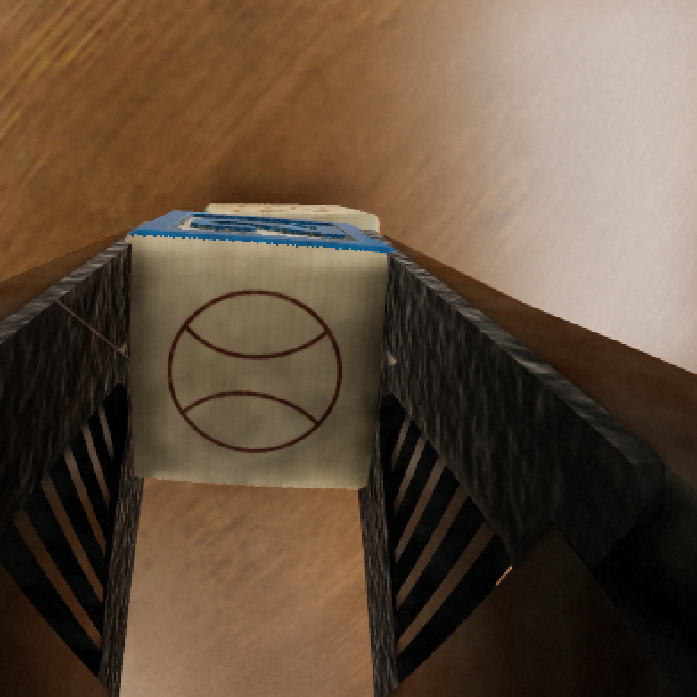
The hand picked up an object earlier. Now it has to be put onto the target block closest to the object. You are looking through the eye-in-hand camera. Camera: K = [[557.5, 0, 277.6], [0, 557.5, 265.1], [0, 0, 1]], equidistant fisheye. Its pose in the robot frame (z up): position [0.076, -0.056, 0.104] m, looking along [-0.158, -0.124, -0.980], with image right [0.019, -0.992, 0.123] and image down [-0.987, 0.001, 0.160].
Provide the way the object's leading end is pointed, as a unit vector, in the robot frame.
[0.01, -0.08, -1.00]

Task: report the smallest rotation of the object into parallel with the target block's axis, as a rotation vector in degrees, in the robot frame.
[5, 1, 0]

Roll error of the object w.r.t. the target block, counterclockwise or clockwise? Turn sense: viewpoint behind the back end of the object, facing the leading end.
clockwise

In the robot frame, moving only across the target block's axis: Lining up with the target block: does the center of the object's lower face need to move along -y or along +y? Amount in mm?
-y, 6.7 mm

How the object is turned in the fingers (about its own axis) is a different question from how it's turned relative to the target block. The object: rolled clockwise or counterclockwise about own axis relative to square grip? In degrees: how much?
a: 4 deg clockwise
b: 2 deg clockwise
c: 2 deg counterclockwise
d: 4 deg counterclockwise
b

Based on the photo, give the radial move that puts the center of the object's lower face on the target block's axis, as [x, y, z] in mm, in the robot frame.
[0.2, -6.7, 0.0]

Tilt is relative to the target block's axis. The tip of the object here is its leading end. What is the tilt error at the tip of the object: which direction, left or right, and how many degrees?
Right, 5°

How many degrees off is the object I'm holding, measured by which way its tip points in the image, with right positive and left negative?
5°
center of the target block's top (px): (293, 303)
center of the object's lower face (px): (254, 308)
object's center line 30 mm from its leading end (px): (254, 375)
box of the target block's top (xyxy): [203, 213, 382, 388]
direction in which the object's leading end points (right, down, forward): [-0.04, -0.17, 0.98]
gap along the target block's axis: 2.8 mm
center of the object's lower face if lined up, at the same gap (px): (295, 307)
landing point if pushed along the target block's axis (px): (253, 304)
